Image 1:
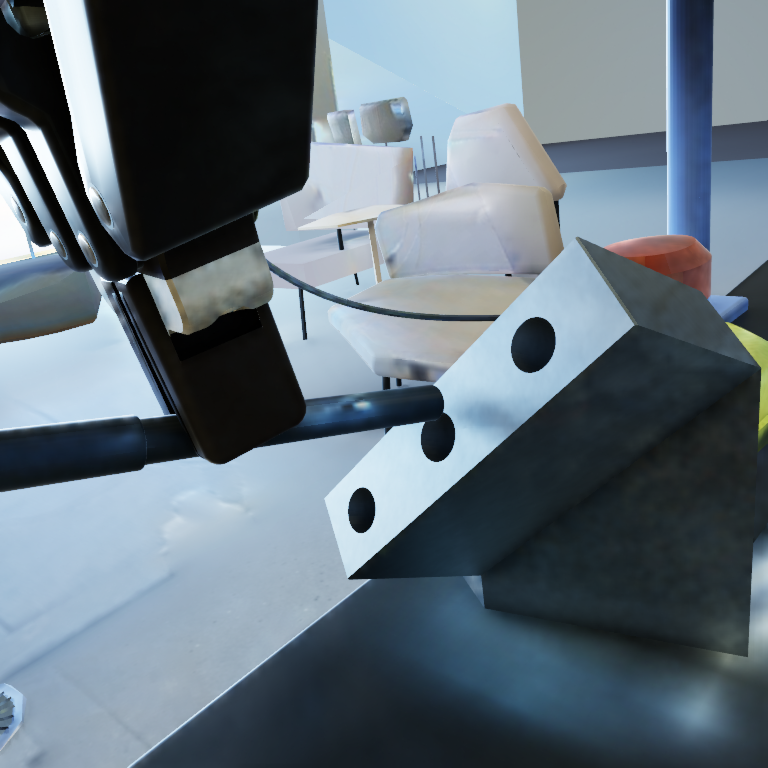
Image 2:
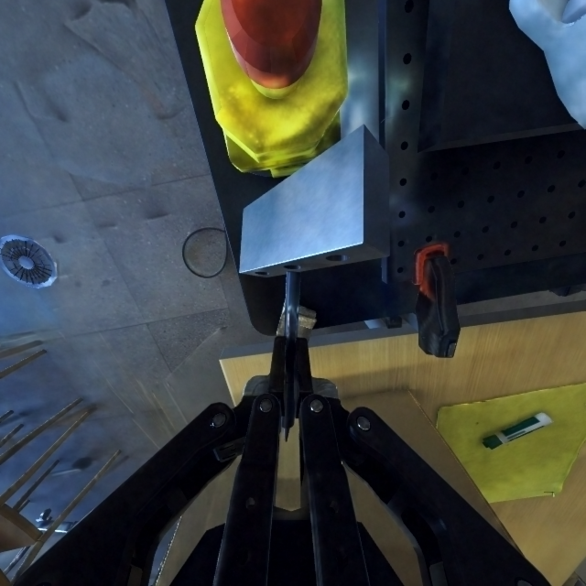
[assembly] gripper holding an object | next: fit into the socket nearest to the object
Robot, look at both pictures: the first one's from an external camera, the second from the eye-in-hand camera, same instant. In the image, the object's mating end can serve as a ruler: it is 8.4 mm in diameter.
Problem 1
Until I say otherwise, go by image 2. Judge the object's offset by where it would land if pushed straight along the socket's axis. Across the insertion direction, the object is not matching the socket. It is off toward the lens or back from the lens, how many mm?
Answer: Toward the lens, 7.9 mm.
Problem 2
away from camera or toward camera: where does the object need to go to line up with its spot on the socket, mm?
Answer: away from camera, 7.9 mm
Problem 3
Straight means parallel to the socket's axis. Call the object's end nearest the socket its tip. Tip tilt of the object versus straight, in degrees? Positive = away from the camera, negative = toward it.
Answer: -13.6°
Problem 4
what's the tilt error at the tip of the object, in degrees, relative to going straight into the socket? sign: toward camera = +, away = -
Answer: +13.6°
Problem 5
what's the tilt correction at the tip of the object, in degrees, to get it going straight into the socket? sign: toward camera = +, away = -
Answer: -13.6°
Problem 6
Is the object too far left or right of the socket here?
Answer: right
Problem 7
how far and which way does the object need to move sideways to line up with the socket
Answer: 0.8 mm left
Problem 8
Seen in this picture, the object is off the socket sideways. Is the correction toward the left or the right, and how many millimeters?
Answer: Toward the left, 0.8 mm
